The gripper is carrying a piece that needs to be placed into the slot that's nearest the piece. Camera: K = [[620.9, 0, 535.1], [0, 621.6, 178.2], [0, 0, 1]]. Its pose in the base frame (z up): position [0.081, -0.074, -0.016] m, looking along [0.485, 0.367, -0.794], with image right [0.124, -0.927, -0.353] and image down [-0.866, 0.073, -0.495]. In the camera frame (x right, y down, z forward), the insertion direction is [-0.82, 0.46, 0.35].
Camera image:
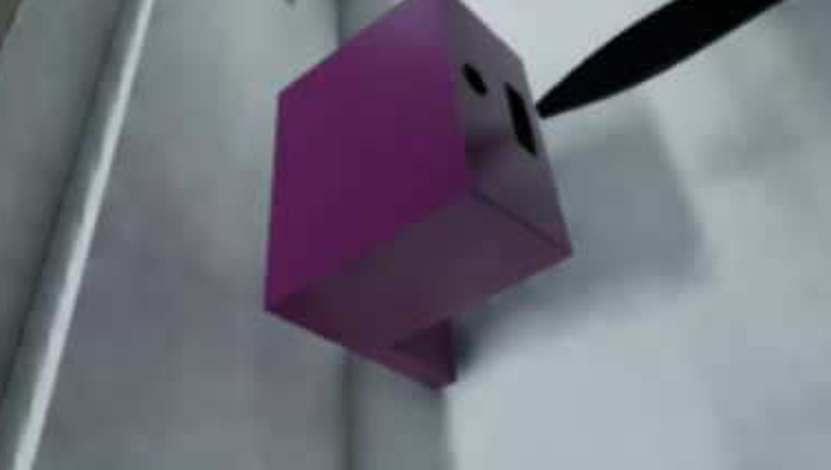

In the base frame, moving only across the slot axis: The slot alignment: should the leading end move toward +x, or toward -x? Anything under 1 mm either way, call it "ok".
ok
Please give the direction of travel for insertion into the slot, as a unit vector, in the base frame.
[-0.32, 0.92, -0.22]
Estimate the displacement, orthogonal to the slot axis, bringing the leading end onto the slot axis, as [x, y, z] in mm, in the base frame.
[0.3, 0.2, 0.4]
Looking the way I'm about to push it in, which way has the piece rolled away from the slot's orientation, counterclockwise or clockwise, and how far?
Counterclockwise, 8°.
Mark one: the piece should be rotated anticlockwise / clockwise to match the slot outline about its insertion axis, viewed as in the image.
clockwise
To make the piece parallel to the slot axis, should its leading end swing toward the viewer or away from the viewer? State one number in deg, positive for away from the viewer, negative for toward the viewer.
-2
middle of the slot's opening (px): [521, 119]
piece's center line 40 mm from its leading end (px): [701, 14]
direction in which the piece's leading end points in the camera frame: [-0.81, 0.45, 0.38]
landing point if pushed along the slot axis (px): [522, 121]
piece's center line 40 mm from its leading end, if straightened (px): [700, 14]
